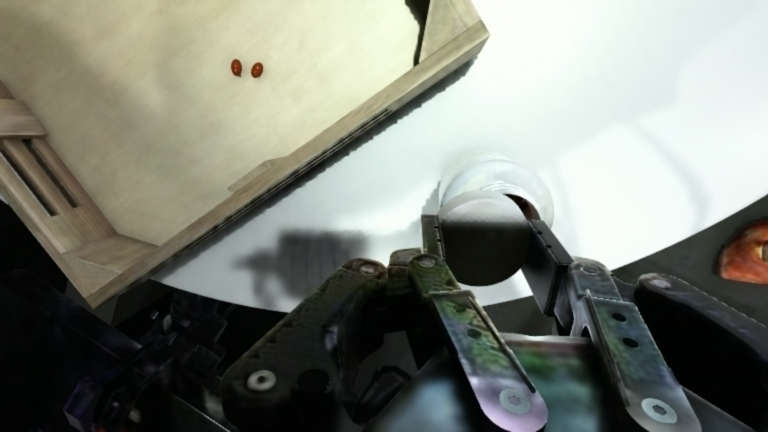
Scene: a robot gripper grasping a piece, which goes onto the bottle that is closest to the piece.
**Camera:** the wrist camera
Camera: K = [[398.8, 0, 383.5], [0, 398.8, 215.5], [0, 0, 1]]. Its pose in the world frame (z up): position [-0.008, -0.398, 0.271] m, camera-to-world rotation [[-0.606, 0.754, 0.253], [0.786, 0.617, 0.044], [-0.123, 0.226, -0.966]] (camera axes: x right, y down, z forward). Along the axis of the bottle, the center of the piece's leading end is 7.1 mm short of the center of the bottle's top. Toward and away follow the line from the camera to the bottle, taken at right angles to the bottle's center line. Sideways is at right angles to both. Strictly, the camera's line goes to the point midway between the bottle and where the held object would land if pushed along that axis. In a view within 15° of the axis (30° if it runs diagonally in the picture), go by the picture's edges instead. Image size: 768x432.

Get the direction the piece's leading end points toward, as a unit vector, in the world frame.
[-0.09, -0.17, -0.98]

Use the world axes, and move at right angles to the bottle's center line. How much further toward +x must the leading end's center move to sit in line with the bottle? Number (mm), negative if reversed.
-8.0

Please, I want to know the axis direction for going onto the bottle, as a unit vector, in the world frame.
[0.00, 0.00, -1.00]

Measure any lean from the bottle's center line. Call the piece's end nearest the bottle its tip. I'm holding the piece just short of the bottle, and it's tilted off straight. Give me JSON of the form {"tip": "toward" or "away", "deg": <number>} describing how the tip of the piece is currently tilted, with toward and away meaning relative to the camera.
{"tip": "toward", "deg": 11}

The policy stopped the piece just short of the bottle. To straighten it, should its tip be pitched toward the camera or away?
Its tip should be pitched away from the camera.
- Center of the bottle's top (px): [504, 228]
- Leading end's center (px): [477, 233]
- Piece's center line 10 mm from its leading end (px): [482, 244]
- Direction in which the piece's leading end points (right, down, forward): [0.04, -0.40, 0.92]
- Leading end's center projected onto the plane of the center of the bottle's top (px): [476, 229]
